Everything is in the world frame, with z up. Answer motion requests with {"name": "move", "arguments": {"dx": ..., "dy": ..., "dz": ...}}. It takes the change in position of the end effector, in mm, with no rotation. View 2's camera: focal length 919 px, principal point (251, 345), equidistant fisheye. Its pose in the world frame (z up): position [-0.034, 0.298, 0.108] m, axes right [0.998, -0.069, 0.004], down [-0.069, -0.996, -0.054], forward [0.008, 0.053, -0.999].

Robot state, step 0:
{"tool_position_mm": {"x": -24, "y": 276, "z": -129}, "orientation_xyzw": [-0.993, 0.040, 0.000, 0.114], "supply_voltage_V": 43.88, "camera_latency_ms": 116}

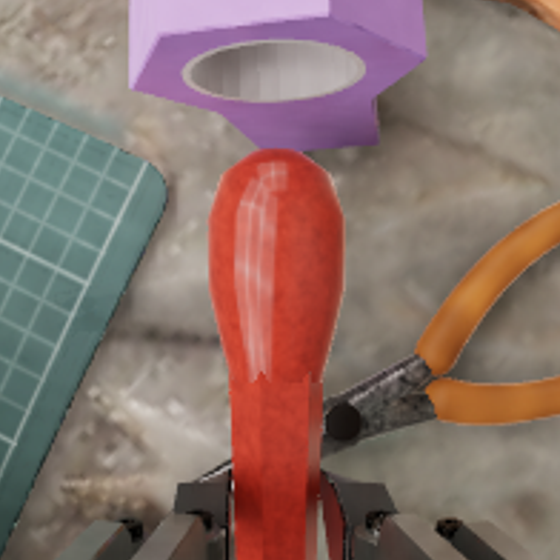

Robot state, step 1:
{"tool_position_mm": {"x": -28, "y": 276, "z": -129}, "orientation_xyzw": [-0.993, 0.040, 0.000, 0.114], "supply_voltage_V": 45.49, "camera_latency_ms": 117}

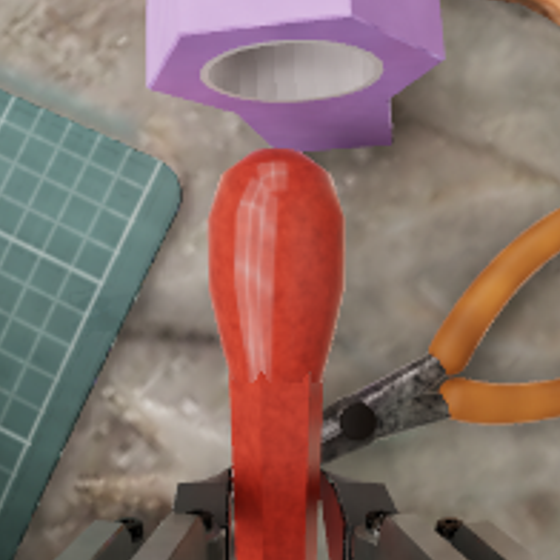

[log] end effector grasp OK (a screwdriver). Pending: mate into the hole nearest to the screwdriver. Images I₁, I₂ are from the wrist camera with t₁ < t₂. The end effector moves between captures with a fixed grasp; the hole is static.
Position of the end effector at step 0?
{"x": -24, "y": 276, "z": -129}
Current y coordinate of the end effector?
276
